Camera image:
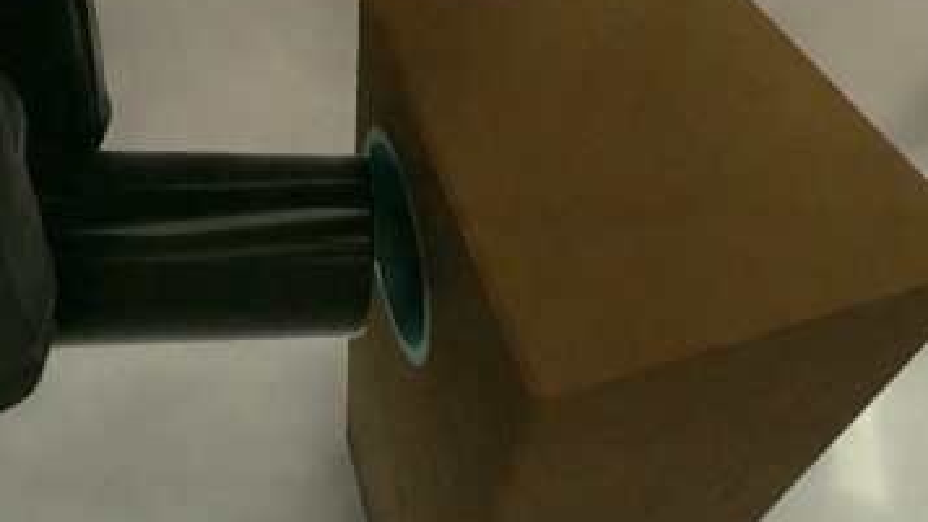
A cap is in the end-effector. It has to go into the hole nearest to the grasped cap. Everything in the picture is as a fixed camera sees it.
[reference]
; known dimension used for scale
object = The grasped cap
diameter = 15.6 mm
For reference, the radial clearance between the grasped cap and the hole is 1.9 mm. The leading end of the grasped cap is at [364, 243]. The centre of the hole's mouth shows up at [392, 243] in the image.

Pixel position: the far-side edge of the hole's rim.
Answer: [374, 247]

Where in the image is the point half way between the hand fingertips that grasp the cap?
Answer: [107, 214]

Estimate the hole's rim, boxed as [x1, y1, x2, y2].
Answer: [366, 140, 424, 349]

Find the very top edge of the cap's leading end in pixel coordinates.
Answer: [365, 155]

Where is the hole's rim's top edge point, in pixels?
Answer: [373, 141]

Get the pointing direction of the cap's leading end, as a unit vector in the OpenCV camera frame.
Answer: [0.96, 0.04, 0.27]

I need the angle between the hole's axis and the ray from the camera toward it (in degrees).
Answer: 78°

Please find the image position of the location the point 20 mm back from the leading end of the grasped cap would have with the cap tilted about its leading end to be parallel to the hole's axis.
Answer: [116, 296]

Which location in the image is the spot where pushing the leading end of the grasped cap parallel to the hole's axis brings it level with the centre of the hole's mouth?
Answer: [399, 236]

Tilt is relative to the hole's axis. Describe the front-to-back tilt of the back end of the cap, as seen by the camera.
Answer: Leaning away from the camera

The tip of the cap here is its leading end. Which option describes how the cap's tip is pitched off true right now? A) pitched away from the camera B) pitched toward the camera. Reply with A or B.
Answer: B

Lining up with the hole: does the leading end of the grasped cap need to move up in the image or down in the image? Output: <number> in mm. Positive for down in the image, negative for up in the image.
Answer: 0

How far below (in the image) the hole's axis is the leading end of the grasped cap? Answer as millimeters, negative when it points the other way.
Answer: 0

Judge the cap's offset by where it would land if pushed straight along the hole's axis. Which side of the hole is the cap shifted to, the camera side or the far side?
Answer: The camera side, 3 mm.

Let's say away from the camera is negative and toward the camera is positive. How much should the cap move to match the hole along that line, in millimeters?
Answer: -3 mm

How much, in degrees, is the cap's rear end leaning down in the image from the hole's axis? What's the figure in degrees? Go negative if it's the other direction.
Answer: -11

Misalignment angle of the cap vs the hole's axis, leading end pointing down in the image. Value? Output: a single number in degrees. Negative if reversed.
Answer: 11
